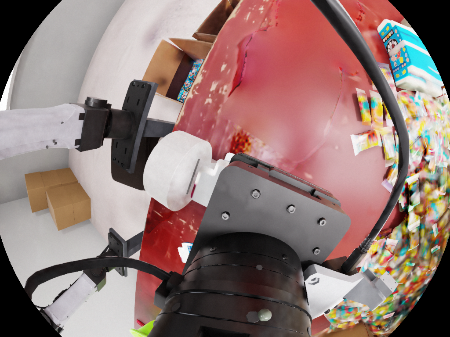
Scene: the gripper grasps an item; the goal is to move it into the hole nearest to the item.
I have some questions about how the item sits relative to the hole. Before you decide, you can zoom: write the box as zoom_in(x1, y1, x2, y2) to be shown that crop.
zoom_in(150, 120, 250, 220)
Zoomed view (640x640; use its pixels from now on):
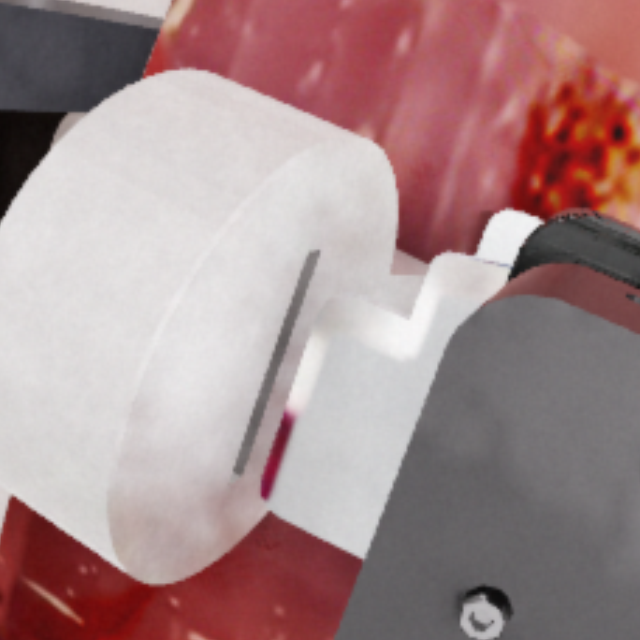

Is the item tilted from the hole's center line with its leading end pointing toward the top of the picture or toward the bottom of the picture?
down

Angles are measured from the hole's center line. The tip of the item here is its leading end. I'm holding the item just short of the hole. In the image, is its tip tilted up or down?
Down

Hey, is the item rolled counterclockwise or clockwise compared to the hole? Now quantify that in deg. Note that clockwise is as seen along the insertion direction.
1.8° counterclockwise

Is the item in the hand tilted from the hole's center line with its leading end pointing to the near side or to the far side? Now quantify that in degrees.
5.3° to the near side
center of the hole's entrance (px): (272, 370)
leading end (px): (290, 397)
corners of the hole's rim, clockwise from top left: (308, 251), (321, 249), (242, 477), (228, 484)
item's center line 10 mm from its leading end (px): (341, 421)
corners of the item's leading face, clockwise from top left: (322, 295), (329, 291), (262, 490), (255, 496)
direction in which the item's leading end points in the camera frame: [-0.91, -0.40, 0.13]
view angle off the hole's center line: 68.0°
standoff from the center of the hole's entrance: 5 mm
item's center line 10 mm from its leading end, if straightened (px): (338, 423)
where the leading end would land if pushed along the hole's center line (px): (265, 384)
